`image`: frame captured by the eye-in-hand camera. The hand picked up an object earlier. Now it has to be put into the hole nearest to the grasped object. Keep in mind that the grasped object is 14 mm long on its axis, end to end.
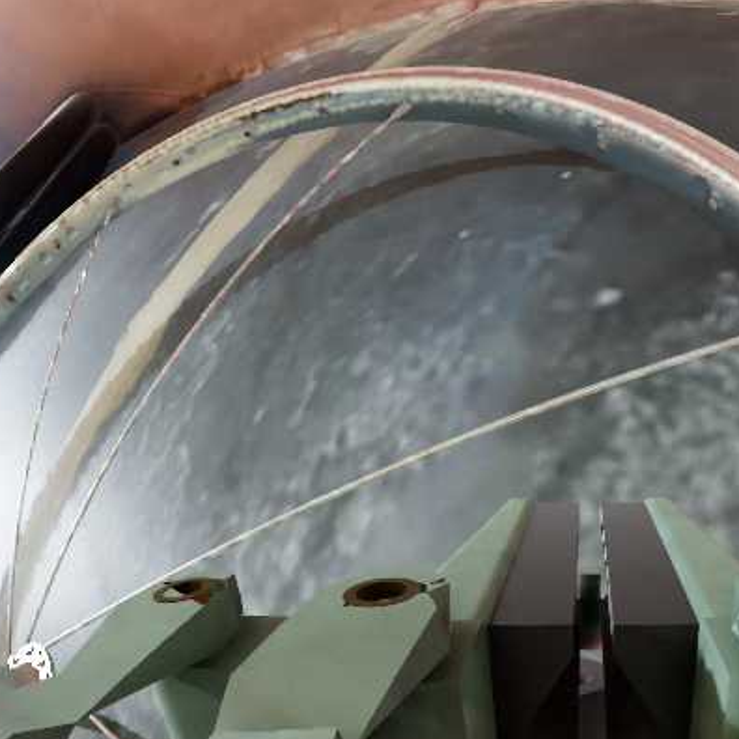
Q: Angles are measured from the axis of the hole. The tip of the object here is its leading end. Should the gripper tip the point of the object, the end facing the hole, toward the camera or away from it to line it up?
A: Away from it
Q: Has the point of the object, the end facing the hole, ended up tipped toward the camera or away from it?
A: Toward the camera
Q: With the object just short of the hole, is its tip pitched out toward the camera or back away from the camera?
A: Out toward the camera
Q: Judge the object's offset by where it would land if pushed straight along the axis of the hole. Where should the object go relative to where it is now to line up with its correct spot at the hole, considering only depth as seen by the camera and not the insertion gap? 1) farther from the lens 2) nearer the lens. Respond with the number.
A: 1
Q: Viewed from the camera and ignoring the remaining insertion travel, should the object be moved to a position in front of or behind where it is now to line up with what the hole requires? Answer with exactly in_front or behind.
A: behind
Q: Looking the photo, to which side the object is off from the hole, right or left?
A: Right
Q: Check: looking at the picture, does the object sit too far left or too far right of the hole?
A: Too far right
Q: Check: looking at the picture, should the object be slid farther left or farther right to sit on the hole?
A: Farther left
